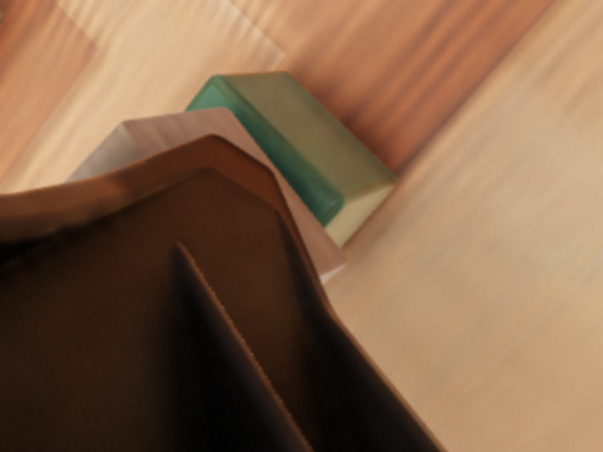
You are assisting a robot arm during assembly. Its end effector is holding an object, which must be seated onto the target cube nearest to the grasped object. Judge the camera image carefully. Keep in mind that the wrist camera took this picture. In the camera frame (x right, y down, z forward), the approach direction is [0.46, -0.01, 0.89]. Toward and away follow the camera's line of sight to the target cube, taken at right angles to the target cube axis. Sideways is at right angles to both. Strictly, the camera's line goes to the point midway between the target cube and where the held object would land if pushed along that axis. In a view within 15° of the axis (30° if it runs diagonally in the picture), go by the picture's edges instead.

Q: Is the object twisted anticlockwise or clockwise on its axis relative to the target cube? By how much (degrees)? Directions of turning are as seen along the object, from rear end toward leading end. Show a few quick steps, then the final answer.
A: Across its leading end, its midline runs from [165, 166] to [281, 321]
Matched to the target cube, that would run from [158, 173] to [288, 314]
So it's rolled about 6° clockwise
Answer: clockwise, 6°
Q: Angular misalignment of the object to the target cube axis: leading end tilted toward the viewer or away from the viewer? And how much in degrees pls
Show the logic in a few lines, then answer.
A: Leading end at [221, 241]
10 mm back along its center line: [188, 254]
If it were straight, that would be at [190, 254]
The difference has a component of 1.1 px away from the viewer
At about 6.01 px/mm, that's 1.1 / 6.01 = 0.2 mm
Its rear end leans asin(0.2 / 10) = 1° that way, so its leading end points toward the viewer
Answer: toward, 1°
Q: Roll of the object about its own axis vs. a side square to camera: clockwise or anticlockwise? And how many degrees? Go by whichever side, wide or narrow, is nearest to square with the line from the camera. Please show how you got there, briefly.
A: Across its leading end, its midline runs from [165, 166] to [281, 321]
Square to the camera, that would run from [187, 151] to [257, 335]
So it's rolled about 19° anticlockwise
Answer: anticlockwise, 19°
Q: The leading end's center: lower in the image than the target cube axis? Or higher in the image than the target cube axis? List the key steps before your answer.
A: Leading end at [221, 241], target cube at [222, 200]
Gap along the axis ≈ 5.6 mm
Pushed straight on, it lands at [237, 235]
Its miss has a component of 38.1 px toward the bottom of the picture
Scale that way ≈ 6.45 px/mm
Offset = 38.1 / 6.45 = 5.9 mm
Answer: lower
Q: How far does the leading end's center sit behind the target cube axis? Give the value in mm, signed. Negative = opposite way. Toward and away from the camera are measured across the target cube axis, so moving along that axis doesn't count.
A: -0.5
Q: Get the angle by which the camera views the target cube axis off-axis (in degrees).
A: 28°
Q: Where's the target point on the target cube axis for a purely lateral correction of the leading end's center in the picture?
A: [205, 205]
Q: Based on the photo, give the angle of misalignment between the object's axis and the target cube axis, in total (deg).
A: 1°
